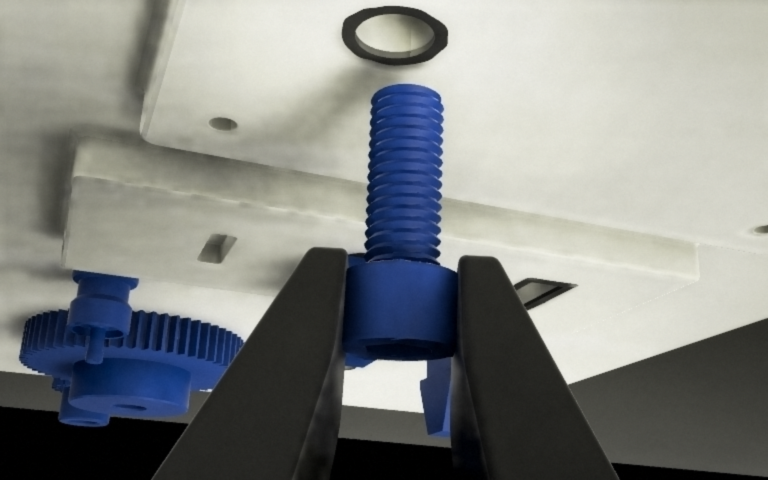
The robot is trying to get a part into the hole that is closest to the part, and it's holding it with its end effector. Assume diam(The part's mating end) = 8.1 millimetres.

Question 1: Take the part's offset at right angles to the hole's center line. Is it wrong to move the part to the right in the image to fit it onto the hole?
Yes

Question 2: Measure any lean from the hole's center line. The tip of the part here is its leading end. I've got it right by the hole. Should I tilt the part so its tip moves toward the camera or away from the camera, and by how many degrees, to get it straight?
Tip away from the camera, 3°

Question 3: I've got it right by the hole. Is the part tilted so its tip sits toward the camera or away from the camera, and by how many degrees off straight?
Tip toward the camera, 3°

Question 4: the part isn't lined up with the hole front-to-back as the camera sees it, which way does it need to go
forward, toward the camera

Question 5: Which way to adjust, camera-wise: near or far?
Near.
